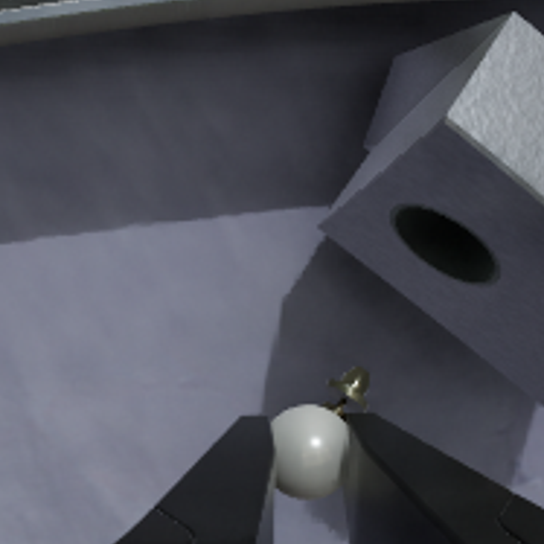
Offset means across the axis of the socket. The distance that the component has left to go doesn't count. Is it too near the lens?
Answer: No
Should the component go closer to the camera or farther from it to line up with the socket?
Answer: Closer
